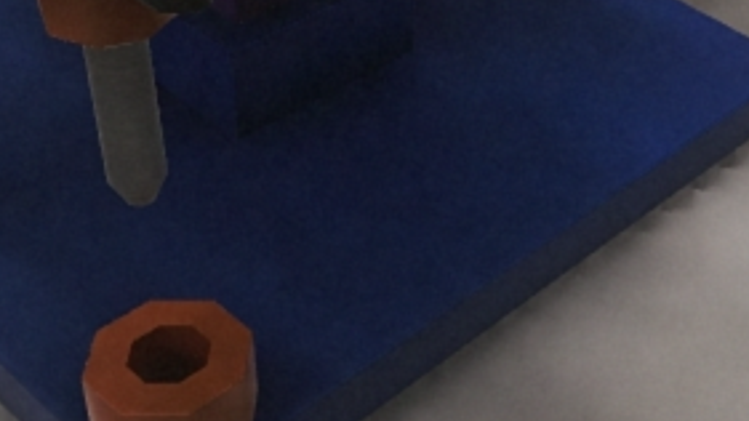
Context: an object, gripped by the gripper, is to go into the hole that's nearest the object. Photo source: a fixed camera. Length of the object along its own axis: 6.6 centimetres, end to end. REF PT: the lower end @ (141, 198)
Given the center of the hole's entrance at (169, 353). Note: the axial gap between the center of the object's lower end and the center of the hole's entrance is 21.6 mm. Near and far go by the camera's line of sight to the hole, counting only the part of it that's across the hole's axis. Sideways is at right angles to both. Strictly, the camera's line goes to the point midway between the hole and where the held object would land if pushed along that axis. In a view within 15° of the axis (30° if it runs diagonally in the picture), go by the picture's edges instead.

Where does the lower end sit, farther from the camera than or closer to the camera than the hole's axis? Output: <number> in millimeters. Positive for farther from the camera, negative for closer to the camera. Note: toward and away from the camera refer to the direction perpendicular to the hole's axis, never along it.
6

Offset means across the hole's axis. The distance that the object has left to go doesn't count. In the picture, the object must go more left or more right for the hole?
More right

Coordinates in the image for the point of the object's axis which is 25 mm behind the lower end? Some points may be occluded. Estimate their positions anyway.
(114, 34)

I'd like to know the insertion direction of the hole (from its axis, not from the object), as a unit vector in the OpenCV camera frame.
[-0.12, 0.80, 0.59]

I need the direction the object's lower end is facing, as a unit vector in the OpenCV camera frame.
[-0.10, 0.79, 0.60]

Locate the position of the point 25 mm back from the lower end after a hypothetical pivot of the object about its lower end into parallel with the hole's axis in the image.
(118, 32)

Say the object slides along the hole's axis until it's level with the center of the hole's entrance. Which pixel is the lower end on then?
(158, 321)
